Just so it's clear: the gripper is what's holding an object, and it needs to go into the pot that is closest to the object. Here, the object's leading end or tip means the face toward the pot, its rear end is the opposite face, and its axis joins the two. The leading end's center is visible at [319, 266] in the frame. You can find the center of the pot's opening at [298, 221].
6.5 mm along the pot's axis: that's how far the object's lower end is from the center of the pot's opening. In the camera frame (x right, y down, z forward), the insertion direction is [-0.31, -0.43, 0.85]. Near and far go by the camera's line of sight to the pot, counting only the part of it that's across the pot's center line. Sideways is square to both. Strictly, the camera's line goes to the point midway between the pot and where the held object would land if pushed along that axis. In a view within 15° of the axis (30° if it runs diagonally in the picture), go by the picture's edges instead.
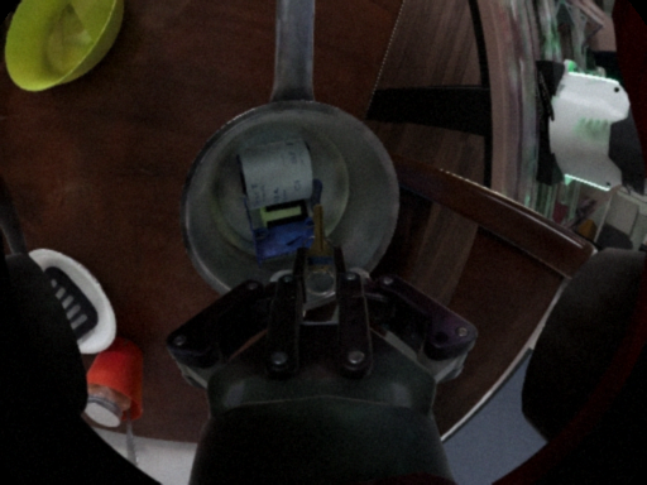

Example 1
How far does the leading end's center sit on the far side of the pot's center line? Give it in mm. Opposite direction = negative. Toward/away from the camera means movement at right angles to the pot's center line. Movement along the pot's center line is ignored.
35
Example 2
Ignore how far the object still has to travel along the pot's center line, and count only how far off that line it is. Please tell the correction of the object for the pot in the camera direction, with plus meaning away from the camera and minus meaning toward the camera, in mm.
-35 mm
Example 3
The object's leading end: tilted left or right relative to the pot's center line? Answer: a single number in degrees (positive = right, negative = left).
15
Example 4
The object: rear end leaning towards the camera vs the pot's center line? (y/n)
Yes
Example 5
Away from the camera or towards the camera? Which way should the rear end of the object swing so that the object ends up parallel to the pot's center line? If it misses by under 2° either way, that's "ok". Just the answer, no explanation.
Away
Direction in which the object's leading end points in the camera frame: [-0.01, -0.43, 0.90]
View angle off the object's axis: 30°
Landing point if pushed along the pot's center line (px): [316, 261]
